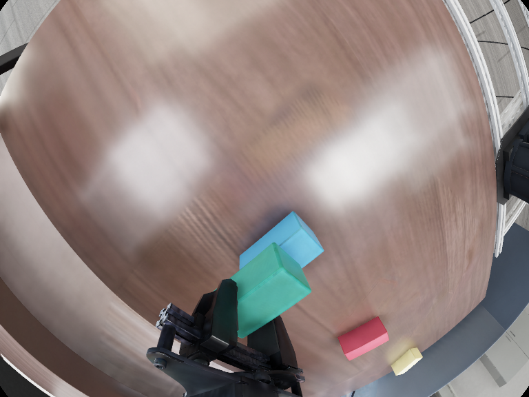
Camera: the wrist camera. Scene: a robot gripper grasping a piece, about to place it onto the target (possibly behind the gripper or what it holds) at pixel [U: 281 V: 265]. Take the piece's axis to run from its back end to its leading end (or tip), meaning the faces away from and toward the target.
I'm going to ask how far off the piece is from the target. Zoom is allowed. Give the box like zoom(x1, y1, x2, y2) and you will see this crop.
zoom(130, 160, 340, 370)
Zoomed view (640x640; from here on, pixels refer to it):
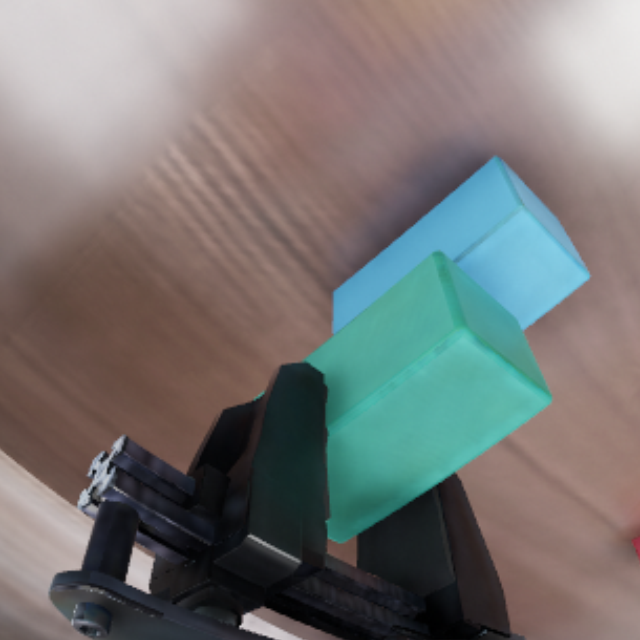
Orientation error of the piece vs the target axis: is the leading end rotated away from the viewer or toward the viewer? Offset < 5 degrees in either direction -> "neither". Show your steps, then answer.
If it were straight, the piece would be seen about 41° from end-on
It's seen about 40° from end-on
Its back end leans 41 - 40 = 1° toward the viewer, so its leading end points away from the viewer
Final answer: neither
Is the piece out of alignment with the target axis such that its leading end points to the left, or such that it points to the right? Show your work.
Leading end at [380, 364]
20 mm back along its center line: [389, 424]
If it were straight, that would be at [385, 426]
The difference has a component of 4.0 px to the right
At about 4.85 px/mm, that's 4.0 / 4.85 = 0.8 mm
Its back end leans asin(0.8 / 20) = 2° that way, so its leading end points to the left
Final answer: left
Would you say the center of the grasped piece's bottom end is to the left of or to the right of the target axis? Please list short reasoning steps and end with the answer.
Leading end at [380, 364], target at [461, 320]
Gap along the axis ≈ 8.6 mm
Pushed straight on, it lands at [378, 341]
Its miss has a component of 85.4 px to the left
Scale that way ≈ 4.19 px/mm
Offset = 85.4 / 4.19 = 20.4 mm
Final answer: left
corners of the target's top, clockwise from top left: [328, 358], [522, 203], [594, 277], [409, 415]
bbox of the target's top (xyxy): [328, 203, 594, 415]
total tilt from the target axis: 2 degrees
